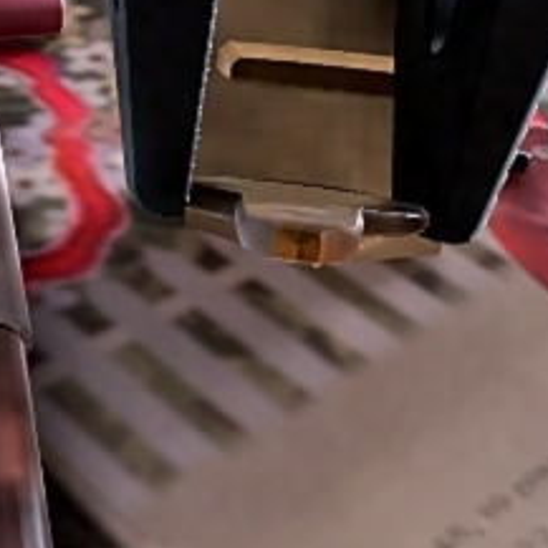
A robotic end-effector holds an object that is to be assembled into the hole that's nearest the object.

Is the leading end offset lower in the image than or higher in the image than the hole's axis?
lower
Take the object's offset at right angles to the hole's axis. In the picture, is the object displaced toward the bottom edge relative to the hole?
Yes
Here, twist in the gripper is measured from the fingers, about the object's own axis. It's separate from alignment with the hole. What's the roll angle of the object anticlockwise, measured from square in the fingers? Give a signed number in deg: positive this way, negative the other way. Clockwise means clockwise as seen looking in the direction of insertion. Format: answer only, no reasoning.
-1
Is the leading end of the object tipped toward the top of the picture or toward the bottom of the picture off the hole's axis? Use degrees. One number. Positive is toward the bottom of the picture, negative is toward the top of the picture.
-1
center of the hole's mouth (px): (335, 71)
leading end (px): (299, 190)
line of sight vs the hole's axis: 4 deg
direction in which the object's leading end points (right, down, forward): [0.04, -0.07, 1.00]
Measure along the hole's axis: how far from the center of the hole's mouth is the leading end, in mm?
Hard to tell when looking along the axis: about 0 to 7 mm. A look from the side would settle it.
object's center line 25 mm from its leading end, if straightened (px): (297, 200)
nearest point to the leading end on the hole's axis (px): (335, 71)
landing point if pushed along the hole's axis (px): (299, 190)
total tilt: 1 deg
